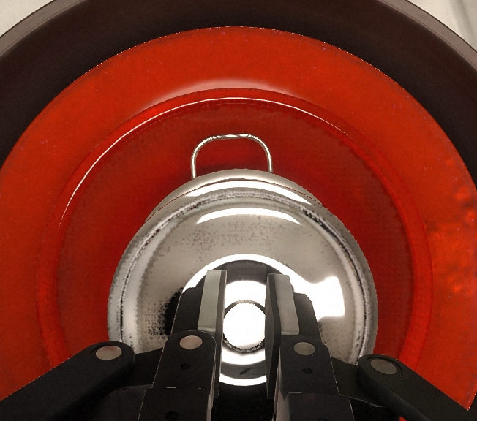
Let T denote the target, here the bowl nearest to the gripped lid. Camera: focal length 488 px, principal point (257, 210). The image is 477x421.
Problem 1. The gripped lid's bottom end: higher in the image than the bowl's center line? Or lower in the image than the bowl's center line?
Lower
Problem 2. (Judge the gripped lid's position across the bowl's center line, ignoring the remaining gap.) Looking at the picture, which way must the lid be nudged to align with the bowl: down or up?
Up
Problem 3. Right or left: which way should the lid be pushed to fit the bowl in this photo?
It should be pushed to the left.
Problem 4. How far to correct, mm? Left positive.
2 mm
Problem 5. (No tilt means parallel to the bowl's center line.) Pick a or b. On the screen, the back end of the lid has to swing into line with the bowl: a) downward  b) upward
b
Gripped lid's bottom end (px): (244, 314)
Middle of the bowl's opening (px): (239, 279)
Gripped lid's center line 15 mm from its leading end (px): (245, 324)
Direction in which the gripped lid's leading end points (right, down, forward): [-0.05, 0.01, 1.00]
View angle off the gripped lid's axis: 12 degrees
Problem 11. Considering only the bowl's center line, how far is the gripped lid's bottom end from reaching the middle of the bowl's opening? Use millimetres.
Unclear from nearly end-on: roughly 16 to 37 mm. A side view would settle it.
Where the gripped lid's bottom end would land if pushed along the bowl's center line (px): (242, 309)
